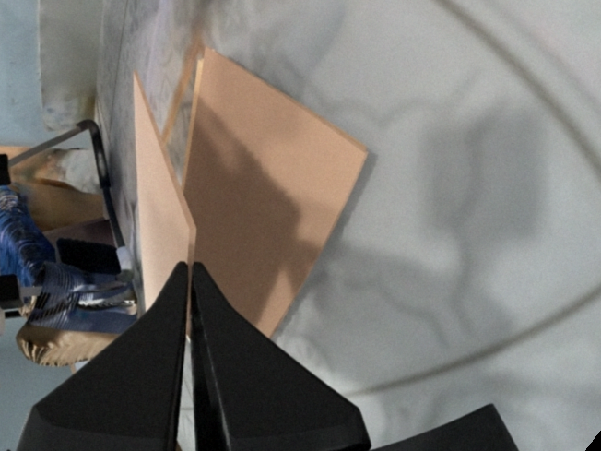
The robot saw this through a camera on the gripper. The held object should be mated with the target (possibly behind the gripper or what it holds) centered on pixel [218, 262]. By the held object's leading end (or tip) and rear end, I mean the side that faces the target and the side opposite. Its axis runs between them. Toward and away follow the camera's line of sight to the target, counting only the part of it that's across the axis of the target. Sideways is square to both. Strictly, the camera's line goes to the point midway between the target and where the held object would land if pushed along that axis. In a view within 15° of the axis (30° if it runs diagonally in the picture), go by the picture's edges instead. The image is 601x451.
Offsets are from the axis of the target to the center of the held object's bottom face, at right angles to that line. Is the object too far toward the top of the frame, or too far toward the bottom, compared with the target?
Too far toward the bottom
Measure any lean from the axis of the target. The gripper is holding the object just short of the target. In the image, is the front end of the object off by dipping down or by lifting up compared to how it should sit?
down
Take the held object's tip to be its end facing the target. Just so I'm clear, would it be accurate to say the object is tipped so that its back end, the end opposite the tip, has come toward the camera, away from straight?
No
